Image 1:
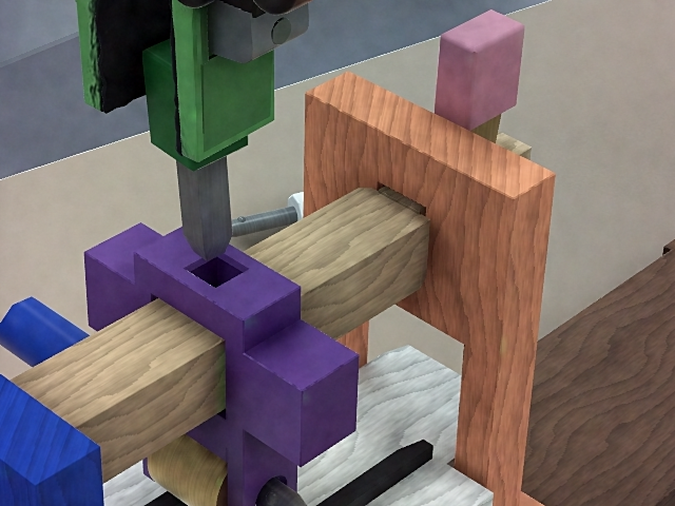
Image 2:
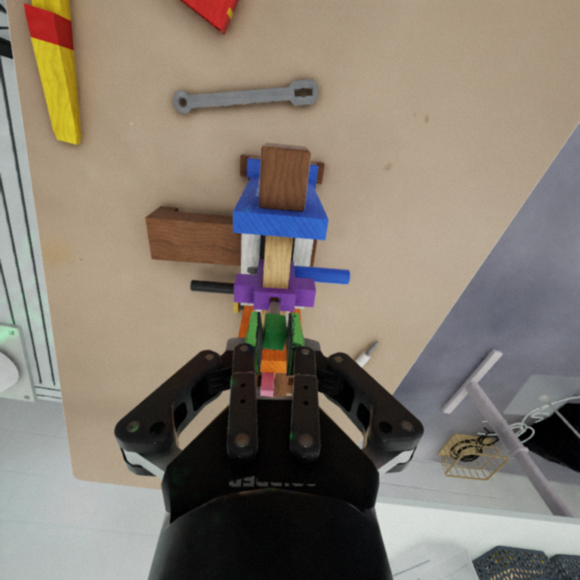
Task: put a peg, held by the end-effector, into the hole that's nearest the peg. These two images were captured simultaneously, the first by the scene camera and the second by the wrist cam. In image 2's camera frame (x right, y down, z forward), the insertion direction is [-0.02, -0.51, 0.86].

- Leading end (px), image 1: (209, 252)
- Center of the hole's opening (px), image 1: (216, 268)
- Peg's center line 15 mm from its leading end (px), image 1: (204, 197)
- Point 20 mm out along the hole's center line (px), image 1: (215, 193)
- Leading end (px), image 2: (274, 303)
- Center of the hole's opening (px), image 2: (274, 302)
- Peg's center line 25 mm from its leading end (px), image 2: (274, 319)
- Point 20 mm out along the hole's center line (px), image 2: (273, 315)
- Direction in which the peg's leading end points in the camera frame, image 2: [-0.05, -0.46, 0.89]
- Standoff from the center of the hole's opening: 5 mm
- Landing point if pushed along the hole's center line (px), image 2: (274, 300)
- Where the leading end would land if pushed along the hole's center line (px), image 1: (209, 272)

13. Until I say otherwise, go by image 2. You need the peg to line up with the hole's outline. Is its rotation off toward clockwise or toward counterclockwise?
It's off toward clockwise.

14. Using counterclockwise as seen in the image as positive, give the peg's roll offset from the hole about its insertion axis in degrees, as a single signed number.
-6

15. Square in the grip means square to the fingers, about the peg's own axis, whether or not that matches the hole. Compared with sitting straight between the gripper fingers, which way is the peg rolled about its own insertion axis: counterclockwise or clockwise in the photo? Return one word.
clockwise

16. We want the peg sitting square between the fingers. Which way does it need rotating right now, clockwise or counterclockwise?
It needs rotating counterclockwise, by 7°.

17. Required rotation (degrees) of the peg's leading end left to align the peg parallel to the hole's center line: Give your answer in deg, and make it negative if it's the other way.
-1

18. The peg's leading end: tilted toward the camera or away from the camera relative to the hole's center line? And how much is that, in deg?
Away, 3 degrees

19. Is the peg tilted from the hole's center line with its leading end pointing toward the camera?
No

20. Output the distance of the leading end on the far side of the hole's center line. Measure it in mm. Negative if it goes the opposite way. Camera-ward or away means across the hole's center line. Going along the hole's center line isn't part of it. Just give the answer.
-2

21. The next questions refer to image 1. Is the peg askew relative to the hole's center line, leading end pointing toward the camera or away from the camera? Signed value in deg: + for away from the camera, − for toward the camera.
2

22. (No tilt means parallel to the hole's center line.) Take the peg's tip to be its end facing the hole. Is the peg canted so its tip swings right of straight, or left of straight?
Right

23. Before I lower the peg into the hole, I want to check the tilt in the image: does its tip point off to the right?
Yes

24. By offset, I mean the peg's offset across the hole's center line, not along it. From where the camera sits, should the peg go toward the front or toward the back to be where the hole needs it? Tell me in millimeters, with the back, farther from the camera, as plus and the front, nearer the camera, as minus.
+2 mm

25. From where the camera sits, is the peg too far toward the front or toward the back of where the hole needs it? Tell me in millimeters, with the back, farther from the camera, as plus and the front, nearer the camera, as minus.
-2 mm
